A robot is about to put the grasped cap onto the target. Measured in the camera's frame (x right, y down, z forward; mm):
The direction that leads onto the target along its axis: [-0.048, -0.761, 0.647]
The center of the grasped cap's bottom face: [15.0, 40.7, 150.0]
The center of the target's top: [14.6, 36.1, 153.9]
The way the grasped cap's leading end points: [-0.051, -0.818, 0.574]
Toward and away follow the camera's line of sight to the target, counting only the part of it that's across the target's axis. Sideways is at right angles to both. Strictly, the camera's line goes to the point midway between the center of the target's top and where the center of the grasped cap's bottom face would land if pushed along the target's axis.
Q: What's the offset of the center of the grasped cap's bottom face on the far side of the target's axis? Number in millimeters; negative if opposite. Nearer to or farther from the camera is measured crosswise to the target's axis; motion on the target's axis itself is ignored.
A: 0

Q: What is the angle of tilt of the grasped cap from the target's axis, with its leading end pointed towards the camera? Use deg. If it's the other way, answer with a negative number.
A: 5

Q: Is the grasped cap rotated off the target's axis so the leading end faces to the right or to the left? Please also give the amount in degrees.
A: right, 1°
